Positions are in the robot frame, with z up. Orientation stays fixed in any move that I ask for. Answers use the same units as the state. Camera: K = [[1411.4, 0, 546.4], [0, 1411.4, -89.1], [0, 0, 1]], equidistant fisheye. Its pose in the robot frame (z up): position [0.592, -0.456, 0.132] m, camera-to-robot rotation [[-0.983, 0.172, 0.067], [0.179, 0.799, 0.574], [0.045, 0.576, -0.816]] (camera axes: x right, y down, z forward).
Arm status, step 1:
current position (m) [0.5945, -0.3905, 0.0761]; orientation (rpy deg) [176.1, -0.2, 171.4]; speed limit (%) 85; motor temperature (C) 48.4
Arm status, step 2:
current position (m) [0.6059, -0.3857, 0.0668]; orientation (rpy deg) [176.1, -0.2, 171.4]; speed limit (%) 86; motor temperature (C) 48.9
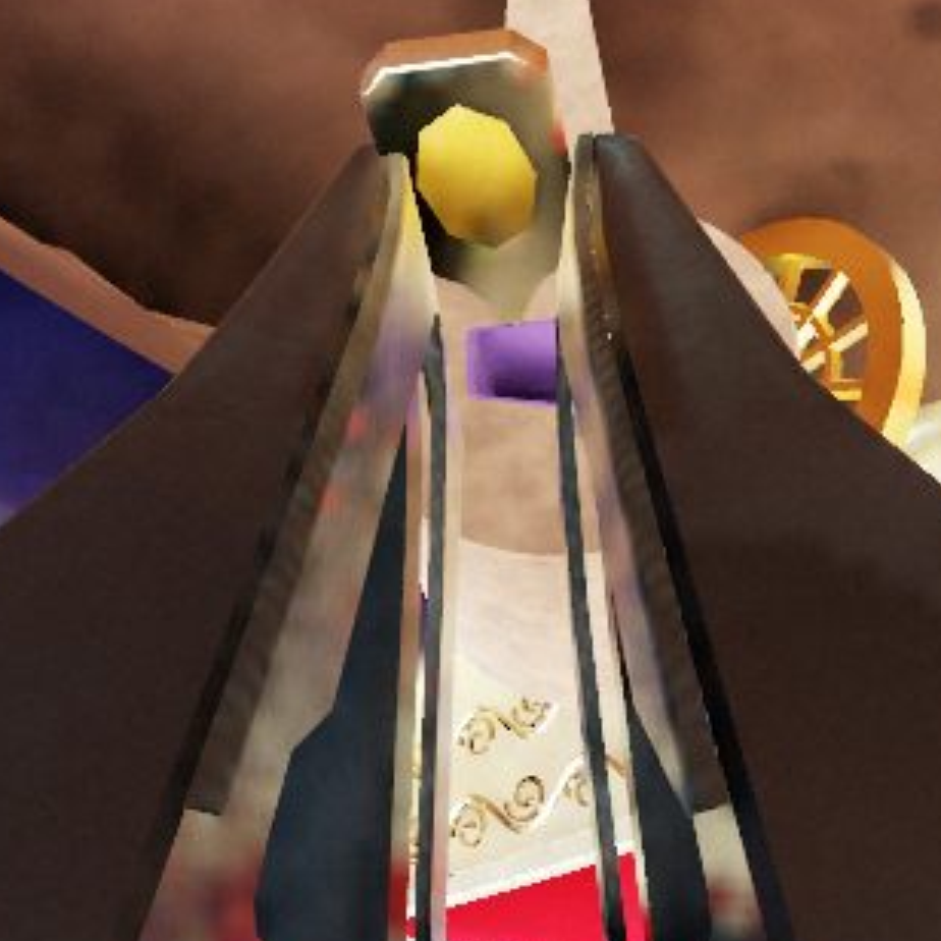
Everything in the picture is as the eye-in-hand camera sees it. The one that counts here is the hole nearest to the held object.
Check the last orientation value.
[176.1, -0.2, 171.4]

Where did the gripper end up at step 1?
[0.5945, -0.3905, 0.0761]

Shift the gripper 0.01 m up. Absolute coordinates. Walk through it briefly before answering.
Now at [0.6059, -0.3857, 0.0668]
Move by [0.0000, 0.0000, 0.0100]
x: 0.6059 + 0.0000 = 0.6059
y: -0.3857 + 0.0000 = -0.3857
z: 0.0668 + 0.0100 = 0.0768
Answer: [0.6059, -0.3857, 0.0768]

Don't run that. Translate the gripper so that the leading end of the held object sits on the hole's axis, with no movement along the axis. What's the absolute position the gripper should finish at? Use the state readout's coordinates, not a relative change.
[0.6041, -0.3856, 0.0541]
